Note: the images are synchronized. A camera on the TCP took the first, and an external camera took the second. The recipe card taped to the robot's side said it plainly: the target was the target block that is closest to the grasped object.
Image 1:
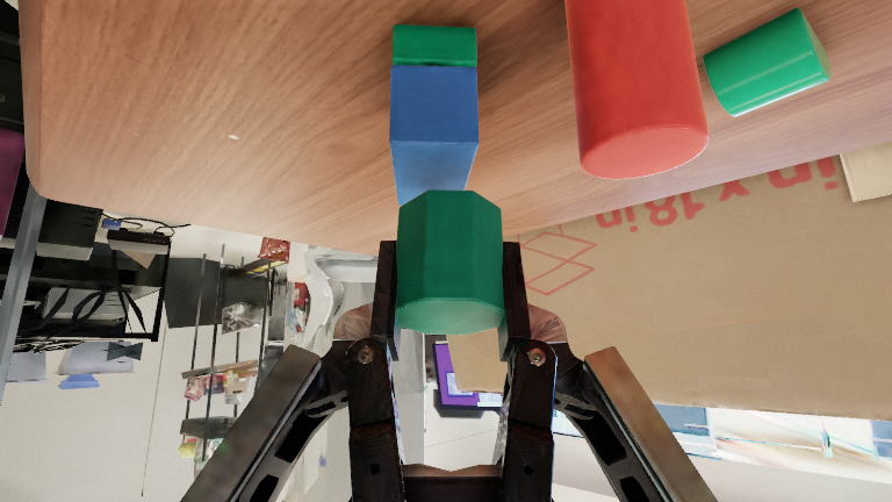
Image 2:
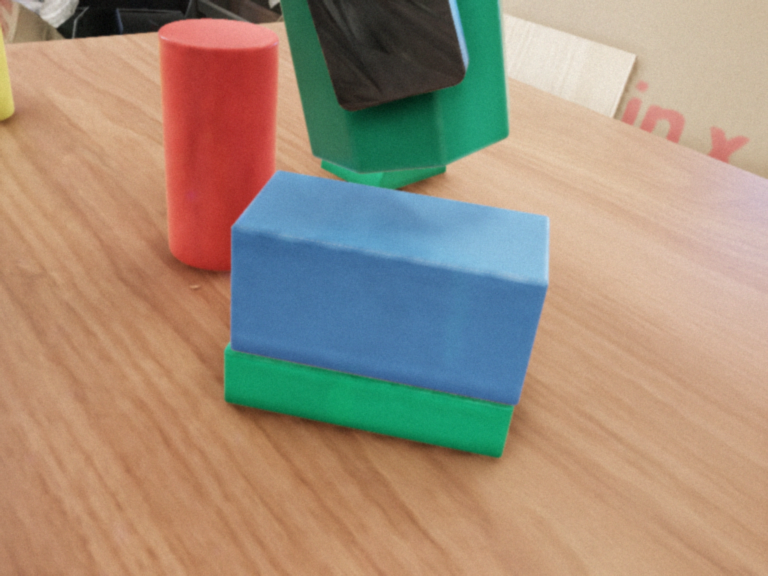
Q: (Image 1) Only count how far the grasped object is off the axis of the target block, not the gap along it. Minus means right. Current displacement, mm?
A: -6.9 mm
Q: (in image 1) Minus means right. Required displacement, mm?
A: 6.9 mm
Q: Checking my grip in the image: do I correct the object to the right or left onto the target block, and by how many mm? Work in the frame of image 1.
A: Left, 6.9 mm
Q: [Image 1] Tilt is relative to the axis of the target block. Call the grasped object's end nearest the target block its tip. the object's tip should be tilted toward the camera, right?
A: yes
